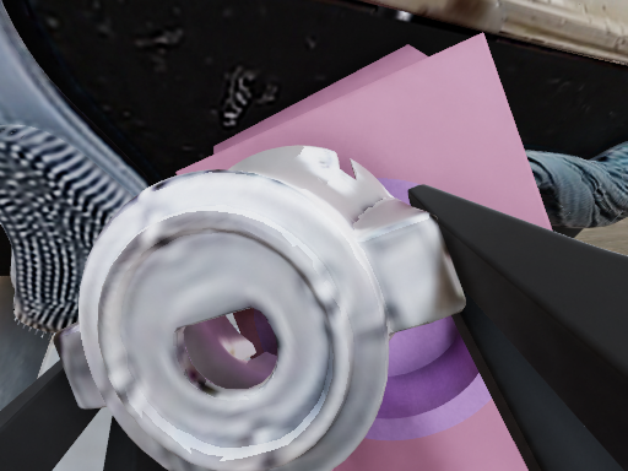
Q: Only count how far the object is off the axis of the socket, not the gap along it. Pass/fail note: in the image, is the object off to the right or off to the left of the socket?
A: Off to the left
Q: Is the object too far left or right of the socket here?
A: left
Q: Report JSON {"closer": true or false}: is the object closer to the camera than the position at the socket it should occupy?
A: {"closer": true}
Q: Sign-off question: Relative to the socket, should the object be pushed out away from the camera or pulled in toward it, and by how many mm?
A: Out away from the camera, 12 mm
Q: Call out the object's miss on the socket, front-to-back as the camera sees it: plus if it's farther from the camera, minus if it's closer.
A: -12 mm
